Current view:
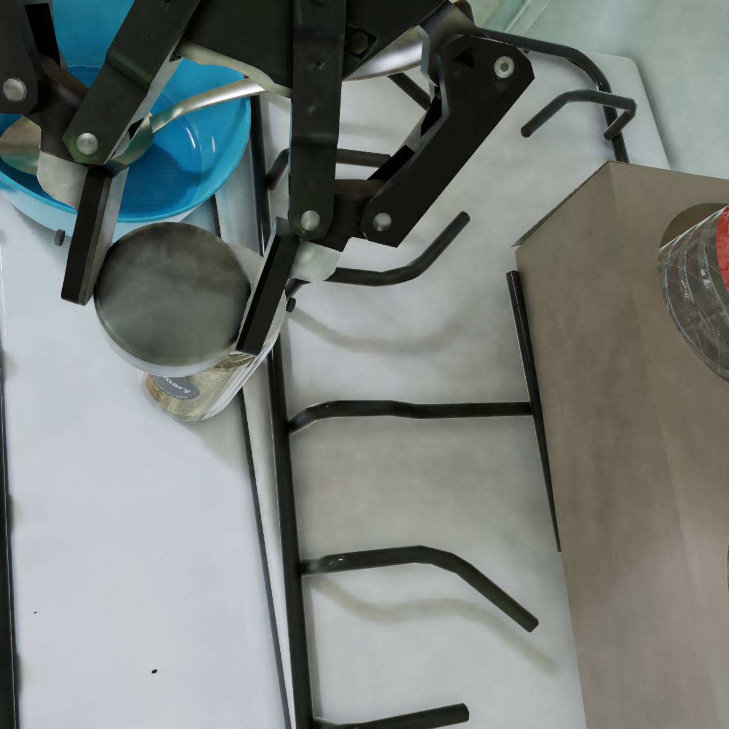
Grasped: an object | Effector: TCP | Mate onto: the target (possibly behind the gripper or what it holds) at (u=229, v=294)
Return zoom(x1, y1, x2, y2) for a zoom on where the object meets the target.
zoom(0, 80, 390, 470)
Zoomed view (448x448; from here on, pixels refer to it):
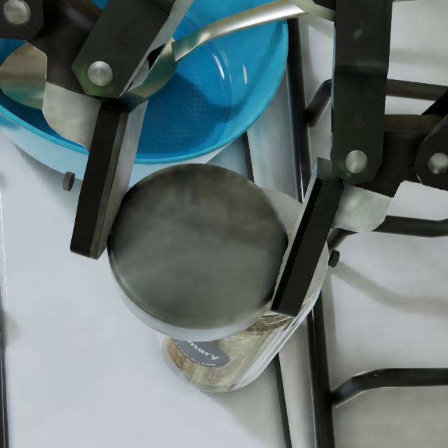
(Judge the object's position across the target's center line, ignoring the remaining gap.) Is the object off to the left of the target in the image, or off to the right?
It's off to the left.
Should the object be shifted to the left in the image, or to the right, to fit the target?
It should be shifted to the right.
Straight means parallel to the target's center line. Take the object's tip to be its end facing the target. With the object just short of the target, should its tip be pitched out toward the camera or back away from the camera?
Out toward the camera
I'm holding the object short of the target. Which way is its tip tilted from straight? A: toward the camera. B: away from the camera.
B
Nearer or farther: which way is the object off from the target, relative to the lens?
Nearer
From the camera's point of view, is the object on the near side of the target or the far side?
The near side.
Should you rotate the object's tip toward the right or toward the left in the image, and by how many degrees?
Toward the left, 4°
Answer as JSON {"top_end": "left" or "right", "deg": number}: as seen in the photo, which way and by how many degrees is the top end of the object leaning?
{"top_end": "left", "deg": 4}
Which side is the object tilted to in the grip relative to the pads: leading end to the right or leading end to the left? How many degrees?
right, 1°
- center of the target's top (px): (264, 246)
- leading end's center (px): (198, 261)
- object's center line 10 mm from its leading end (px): (200, 248)
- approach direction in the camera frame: [-0.37, 0.30, 0.88]
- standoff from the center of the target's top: 6 mm
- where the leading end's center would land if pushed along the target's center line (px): (196, 268)
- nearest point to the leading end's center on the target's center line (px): (268, 239)
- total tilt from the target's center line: 6°
